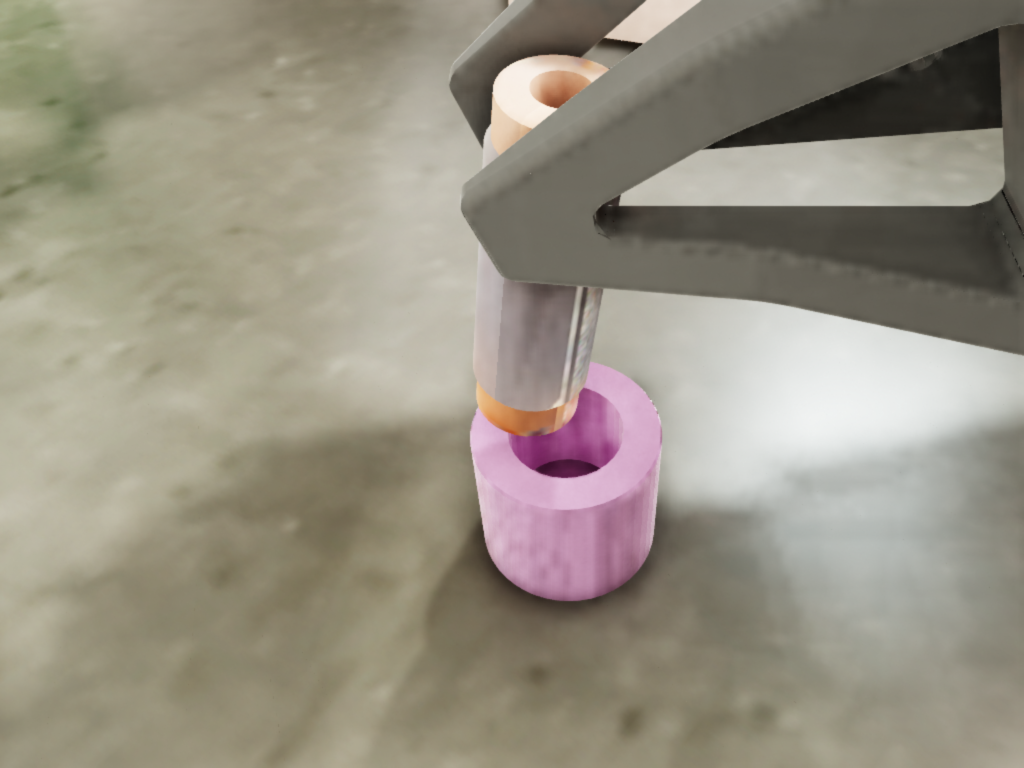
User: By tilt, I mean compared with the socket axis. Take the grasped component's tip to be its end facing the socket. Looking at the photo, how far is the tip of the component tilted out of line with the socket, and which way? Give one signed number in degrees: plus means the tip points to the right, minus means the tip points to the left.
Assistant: -7°
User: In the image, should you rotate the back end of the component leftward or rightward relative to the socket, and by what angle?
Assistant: Leftward, 7°
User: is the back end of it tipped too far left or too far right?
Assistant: right
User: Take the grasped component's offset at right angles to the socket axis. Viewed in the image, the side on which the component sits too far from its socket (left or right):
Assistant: Left
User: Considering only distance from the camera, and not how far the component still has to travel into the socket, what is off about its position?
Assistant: It is too close to the camera
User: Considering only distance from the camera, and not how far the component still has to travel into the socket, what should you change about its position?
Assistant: Move it farther from the camera
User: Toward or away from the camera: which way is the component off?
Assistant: Toward the camera
